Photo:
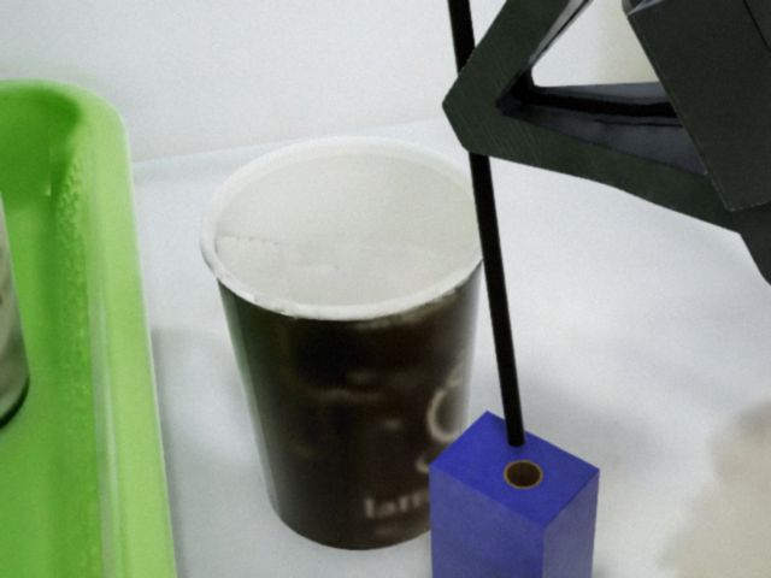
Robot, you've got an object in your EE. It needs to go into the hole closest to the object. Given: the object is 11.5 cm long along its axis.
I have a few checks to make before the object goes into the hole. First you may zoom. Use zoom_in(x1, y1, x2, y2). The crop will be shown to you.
zoom_in(410, 310, 640, 540)
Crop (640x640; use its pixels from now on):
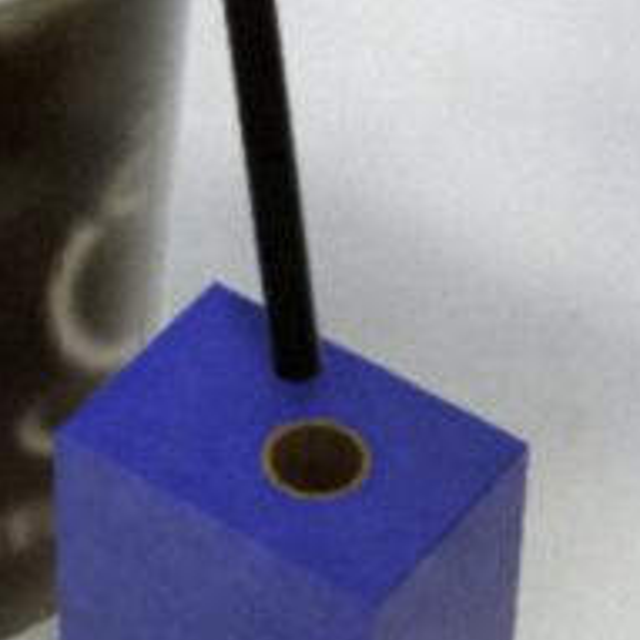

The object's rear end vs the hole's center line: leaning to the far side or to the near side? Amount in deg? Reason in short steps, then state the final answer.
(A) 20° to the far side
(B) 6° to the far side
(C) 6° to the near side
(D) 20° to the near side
If it were straight, the object would be seen about 44° from end-on
It's seen about 50° from end-on
Its rear end leans 50 - 44 = 6° to the far side, so its bottom points to the near side
Answer: B

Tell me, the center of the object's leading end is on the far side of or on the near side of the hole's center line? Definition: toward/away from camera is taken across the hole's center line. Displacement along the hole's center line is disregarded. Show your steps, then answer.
Bottom at [298, 366], hole at [316, 459]
Gap along the axis ≈ 2.4 mm
Pushed straight in, it lands at [297, 386]
Its miss has a component of 72.1 px to the far side
Scale that way ≈ 8.74 px/mm
Offset = 72.1 / 8.74 = 8.2 mm
Answer: far side

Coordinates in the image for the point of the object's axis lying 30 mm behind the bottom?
[259, 77]

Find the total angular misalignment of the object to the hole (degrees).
9°
